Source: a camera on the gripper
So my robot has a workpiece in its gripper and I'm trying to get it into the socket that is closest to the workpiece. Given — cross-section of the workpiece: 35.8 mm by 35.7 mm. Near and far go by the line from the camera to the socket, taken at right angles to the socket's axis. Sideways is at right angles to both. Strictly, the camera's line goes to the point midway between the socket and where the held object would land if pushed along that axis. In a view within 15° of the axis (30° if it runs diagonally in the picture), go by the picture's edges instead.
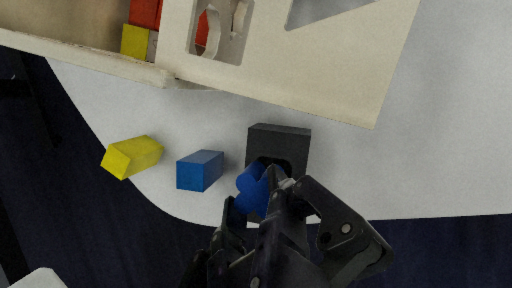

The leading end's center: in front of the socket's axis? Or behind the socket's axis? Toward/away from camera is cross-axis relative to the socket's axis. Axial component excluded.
behind

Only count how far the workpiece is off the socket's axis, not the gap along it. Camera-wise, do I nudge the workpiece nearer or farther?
nearer

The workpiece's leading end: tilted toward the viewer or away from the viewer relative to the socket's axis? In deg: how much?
0°
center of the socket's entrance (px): [271, 176]
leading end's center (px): [264, 180]
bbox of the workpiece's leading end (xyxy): [245, 159, 285, 201]
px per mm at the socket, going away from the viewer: 1.0
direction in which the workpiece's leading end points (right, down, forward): [0.22, -0.18, 0.96]
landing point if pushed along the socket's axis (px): [265, 179]
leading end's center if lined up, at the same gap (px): [271, 177]
